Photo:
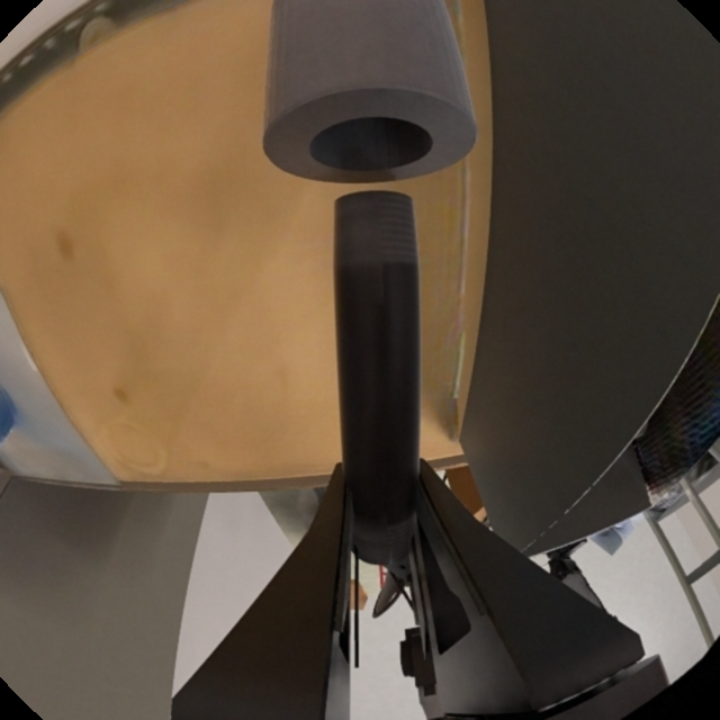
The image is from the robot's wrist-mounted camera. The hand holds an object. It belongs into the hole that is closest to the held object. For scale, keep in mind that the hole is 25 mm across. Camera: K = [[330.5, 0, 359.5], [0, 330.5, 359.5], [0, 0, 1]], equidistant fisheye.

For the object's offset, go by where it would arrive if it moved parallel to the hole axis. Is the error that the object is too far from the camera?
Yes
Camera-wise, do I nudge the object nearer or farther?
nearer
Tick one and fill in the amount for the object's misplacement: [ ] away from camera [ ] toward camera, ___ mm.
Away from camera, 16 mm
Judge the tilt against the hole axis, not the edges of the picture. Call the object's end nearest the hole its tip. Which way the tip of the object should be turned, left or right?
It should be turned to the left.
